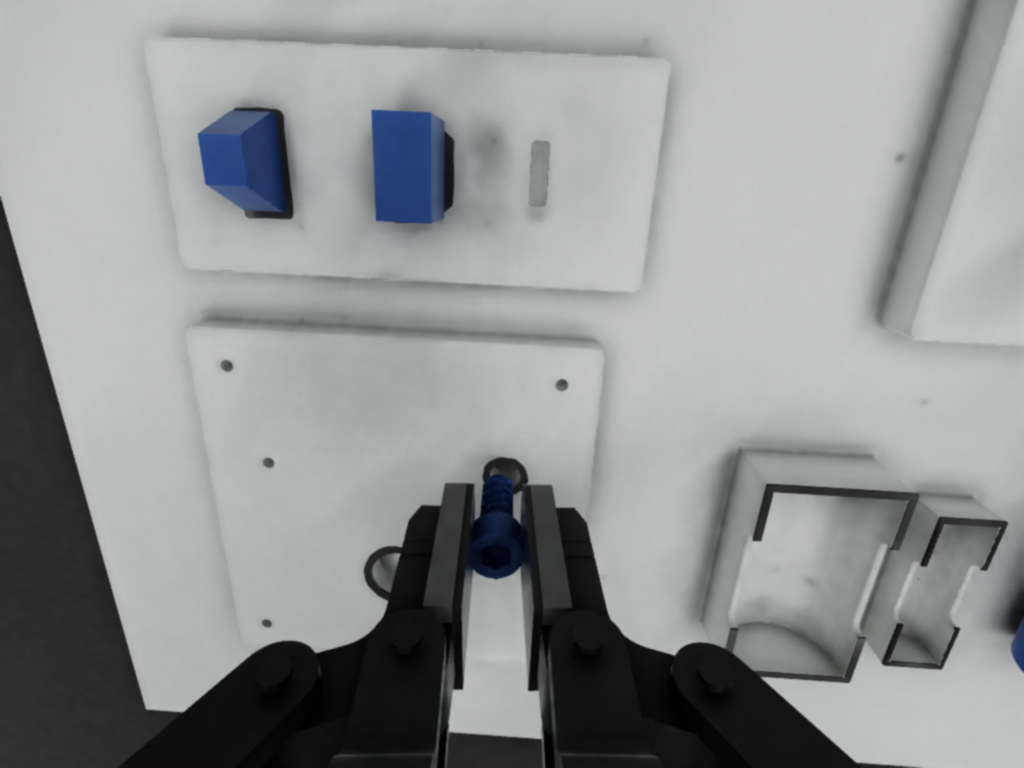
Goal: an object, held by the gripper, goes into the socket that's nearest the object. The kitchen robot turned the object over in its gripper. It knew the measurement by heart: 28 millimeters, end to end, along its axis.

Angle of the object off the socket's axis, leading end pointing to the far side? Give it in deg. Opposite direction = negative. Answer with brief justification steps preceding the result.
Leading end at (497, 486)
20 mm back along its center line: (497, 533)
If it were straight, that would be at (492, 531)
The difference has a component of 1.1 px to the far side
At about 3.53 px/mm, that's 1.1 / 3.53 = 0.3 mm
Its back end leans asin(0.3 / 20) = 1° that way, so its leading end points to the near side
Answer: -1
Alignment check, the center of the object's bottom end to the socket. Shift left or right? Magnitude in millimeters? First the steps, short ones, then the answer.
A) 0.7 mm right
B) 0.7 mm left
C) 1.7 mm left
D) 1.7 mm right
Leading end at (497, 486), socket at (505, 476)
Gap along the axis ≈ 7.7 mm
Pushed straight in, it lands at (499, 471)
Its miss has a component of 5.9 px left
Scale that way ≈ 3.51 px/mm
Offset = 5.9 / 3.51 = 1.7 mm
Answer: D
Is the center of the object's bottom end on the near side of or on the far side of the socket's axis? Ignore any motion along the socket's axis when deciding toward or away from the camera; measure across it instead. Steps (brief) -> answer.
Leading end at (497, 486), socket at (505, 476)
Gap along the axis ≈ 7.7 mm
Pushed straight in, it lands at (499, 471)
Its miss has a component of 4.5 px to the near side
Scale that way ≈ 3.06 px/mm
Offset = 4.5 / 3.06 = 1.5 mm
Answer: Near side
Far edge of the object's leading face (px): (496, 499)
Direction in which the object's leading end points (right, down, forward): [-0.02, -0.38, 0.93]
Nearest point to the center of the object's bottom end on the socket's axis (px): (503, 491)
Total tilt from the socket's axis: 4°
